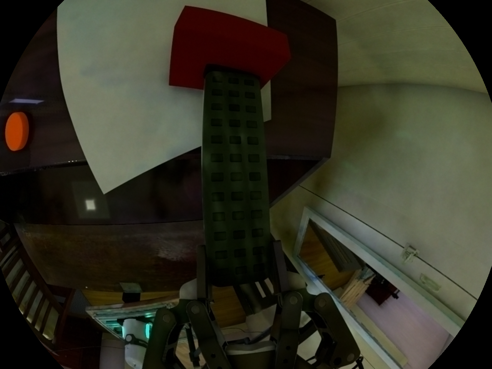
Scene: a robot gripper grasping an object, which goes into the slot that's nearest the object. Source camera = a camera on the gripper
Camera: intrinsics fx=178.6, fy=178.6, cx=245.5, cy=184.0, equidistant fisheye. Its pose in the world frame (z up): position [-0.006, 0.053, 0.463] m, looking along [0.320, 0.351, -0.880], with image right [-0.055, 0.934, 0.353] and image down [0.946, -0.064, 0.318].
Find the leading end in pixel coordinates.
[231, 78]
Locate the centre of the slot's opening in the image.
[231, 76]
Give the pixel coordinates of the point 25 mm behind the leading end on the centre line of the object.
[231, 101]
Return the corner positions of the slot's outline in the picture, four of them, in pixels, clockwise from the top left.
[206, 62], [261, 76], [251, 89], [201, 78]
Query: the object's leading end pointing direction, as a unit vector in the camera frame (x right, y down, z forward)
[-0.04, -1.00, 0.08]
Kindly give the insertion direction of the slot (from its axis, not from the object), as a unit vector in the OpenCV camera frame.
[0.02, -1.00, 0.10]
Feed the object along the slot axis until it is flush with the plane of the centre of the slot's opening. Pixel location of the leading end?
[231, 76]
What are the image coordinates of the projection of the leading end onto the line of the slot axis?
[230, 78]
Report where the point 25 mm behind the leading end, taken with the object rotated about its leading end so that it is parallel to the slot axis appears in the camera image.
[229, 101]
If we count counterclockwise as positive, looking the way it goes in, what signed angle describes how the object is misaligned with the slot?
7.5°
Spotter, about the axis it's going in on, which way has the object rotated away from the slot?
Counterclockwise
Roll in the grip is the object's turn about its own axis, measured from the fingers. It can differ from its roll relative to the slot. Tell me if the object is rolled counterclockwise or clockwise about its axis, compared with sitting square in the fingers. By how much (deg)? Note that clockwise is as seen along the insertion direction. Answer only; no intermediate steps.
11.1 degrees clockwise
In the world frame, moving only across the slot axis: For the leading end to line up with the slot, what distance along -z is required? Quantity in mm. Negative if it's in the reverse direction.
0.4
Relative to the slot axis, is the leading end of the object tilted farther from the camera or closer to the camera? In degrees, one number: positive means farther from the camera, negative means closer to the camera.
-0.4
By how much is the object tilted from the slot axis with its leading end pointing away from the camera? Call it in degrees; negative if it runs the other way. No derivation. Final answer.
-0.4
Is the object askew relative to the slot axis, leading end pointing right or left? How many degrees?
3.5 degrees left
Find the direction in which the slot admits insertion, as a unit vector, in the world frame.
[-0.91, 0.11, -0.40]
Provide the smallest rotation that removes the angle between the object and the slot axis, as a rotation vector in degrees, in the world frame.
[1, 0, -3]
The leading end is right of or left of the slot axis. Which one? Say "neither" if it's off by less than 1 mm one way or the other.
neither
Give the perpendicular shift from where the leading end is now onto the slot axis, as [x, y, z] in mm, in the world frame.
[0.2, -0.3, -0.4]
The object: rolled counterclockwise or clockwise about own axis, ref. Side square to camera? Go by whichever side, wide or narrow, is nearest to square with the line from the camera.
clockwise
